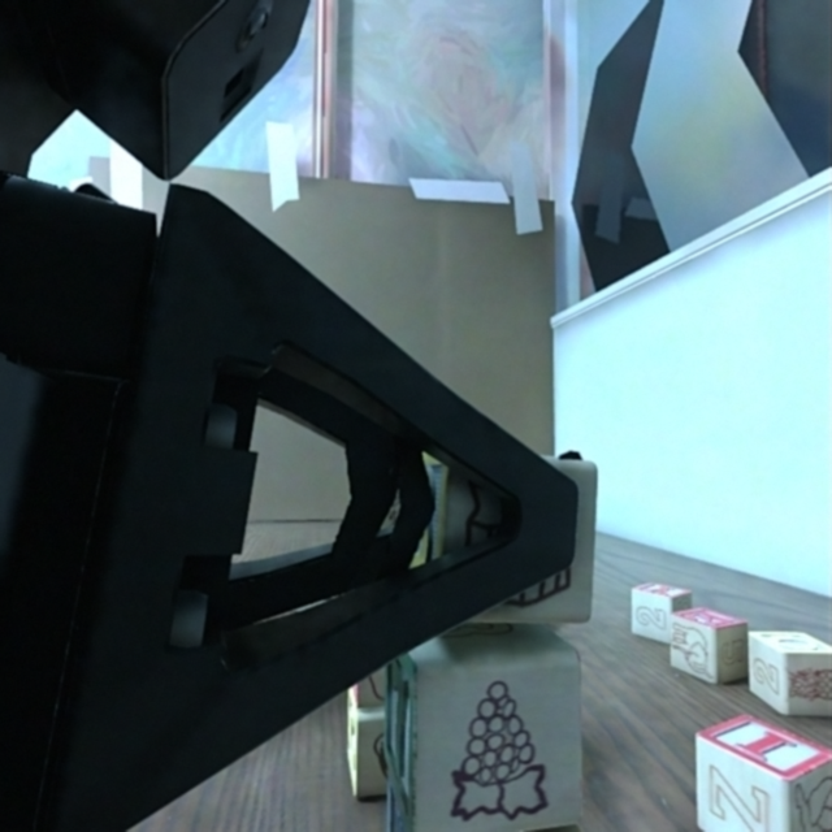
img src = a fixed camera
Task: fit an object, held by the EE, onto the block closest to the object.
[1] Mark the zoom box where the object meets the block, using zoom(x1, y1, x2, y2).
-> zoom(280, 410, 670, 800)
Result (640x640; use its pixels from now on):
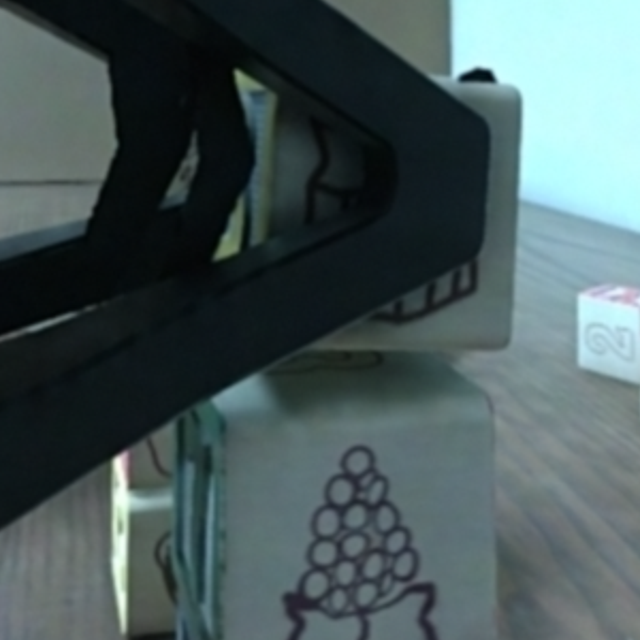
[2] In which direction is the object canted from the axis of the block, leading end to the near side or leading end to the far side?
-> Near side
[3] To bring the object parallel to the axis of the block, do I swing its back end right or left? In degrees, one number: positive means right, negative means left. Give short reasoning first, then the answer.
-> Leading end at (334, 320)
20 mm back along its center line: (346, 154)
If it were straight, that would be at (335, 154)
The difference has a component of 11.3 px right
At about 8.16 px/mm, that's 11.3 / 8.16 = 1.4 mm
Its back end leans asin(1.4 / 20) = 4° that way, so its leading end points left
=> -4
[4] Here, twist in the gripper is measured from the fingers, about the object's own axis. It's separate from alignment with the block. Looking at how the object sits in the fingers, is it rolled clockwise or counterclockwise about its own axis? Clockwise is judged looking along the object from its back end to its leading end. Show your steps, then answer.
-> Across its leading end, its midline runs from (216, 317) to (445, 322)
Square in the fingers, that would run from (222, 322) to (435, 318)
So it's rolled about 8° clockwise
=> Clockwise
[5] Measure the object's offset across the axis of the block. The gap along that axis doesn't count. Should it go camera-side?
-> Yes.
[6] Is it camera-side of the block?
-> No.
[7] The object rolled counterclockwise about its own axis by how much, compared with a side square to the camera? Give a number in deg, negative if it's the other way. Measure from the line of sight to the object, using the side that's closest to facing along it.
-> 23
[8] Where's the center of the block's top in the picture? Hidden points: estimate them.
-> (318, 359)
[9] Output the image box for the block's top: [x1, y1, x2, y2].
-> [173, 319, 495, 414]
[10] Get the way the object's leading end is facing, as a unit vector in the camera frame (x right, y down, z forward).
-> [-0.08, 0.99, -0.10]
